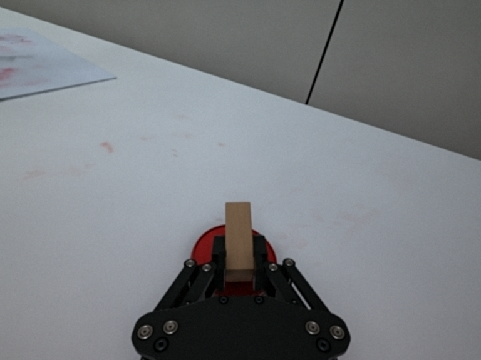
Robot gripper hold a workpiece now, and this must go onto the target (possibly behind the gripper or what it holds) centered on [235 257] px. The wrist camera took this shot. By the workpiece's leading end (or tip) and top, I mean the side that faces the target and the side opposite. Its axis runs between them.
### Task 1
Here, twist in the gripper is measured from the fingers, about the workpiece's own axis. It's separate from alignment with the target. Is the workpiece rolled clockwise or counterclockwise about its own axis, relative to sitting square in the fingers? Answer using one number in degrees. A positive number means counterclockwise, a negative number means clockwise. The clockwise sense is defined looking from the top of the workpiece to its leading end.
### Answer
1

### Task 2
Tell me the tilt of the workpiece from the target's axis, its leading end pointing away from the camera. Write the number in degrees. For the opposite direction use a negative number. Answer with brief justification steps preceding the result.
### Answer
Leading end at [237, 249]
20 mm back along its center line: [238, 238]
If it were straight, that would be at [242, 231]
The difference has a component of 7.4 px towards the camera
At about 1.19 px/mm, that's 7.4 / 1.19 = 6.2 mm
Its top leans asin(6.2 / 20) = 18° that way, so its leading end points away from the camera
Answer: 18

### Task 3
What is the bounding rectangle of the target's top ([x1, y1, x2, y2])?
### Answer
[191, 223, 277, 299]

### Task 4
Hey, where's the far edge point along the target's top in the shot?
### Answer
[244, 225]

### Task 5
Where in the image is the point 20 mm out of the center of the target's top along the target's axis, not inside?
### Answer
[239, 240]

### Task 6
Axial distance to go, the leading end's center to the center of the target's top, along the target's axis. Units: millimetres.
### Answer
9.2 mm

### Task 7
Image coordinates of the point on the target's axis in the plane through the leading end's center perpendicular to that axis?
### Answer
[237, 249]

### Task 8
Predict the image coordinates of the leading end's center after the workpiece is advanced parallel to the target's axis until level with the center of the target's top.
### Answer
[235, 256]
